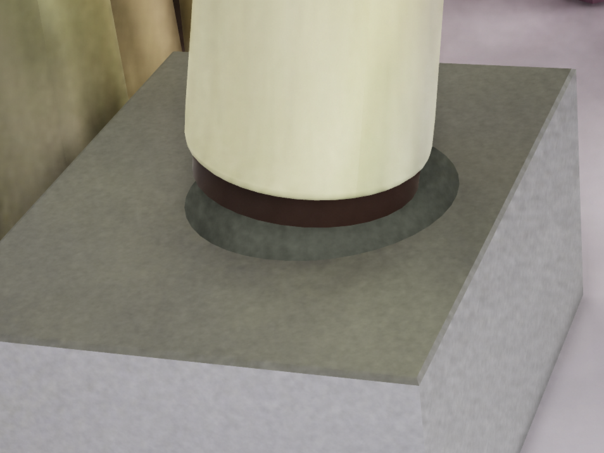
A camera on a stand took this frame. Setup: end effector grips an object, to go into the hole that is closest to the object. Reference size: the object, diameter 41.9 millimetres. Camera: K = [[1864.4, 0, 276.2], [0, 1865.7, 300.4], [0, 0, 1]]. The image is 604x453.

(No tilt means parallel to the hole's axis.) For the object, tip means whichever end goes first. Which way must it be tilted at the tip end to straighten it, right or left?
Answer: right

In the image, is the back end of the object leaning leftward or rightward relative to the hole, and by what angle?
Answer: Rightward, 9.2°

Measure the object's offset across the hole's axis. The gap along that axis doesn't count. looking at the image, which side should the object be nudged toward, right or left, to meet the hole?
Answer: right

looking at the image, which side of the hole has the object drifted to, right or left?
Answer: left
